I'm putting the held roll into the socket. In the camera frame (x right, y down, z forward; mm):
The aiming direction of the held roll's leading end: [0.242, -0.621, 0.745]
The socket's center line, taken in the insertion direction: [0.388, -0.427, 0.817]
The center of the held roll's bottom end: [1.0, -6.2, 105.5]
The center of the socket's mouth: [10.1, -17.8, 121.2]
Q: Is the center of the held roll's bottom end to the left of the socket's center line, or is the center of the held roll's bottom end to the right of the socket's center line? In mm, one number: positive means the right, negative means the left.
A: -1
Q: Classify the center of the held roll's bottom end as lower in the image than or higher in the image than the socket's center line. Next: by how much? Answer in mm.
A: lower, 3 mm
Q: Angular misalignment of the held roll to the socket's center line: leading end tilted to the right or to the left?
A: left
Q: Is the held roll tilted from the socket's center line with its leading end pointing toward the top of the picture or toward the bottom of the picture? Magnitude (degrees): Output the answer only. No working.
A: up, 11.8 deg
